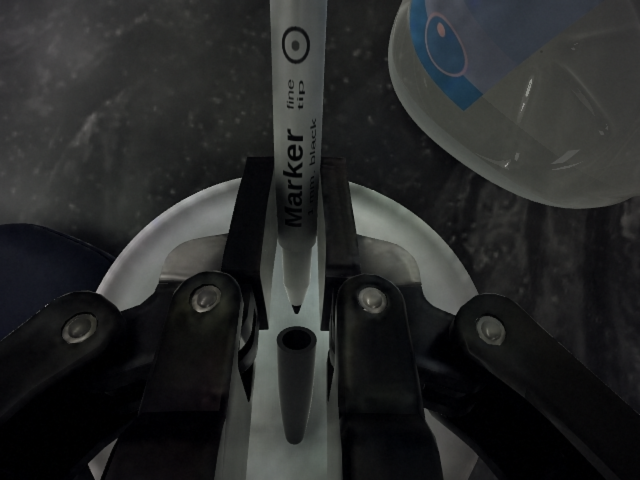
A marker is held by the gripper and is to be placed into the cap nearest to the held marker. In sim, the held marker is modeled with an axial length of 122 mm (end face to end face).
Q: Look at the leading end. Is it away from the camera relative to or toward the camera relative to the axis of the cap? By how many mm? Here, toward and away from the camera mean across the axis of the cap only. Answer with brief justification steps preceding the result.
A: Leading end at (296, 313), cap at (296, 339)
Gap along the axis ≈ 3.0 mm
Pushed straight in, it lands at (296, 320)
Its miss has a component of 19.6 px away from the camera
Scale that way ≈ 2.03 px/mm
Offset = 19.6 / 2.03 = 9.7 mm
Final answer: 9.7 mm away

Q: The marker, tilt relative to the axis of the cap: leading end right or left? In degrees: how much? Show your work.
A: Leading end at (296, 313)
50 mm back along its center line: (297, 195)
If it were straight, that would be at (299, 171)
The difference has a component of 1.4 px left
At about 3.76 px/mm, that's 1.4 / 3.76 = 0.4 mm
Its back end leans asin(0.4 / 50) = 0° that way
Final answer: 0 degrees

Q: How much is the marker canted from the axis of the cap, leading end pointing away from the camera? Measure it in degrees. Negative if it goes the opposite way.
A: +15

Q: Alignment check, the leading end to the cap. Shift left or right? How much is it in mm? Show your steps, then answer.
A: Leading end at (296, 313), cap at (296, 339)
Gap along the axis ≈ 3.0 mm
Pushed straight in, it lands at (296, 320)
Its miss has a component of 0.7 px left
Scale that way ≈ 3.01 px/mm
Offset = 0.7 / 3.01 = 0.2 mm
Final answer: 0.2 mm right

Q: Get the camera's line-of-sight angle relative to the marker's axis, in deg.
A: 36
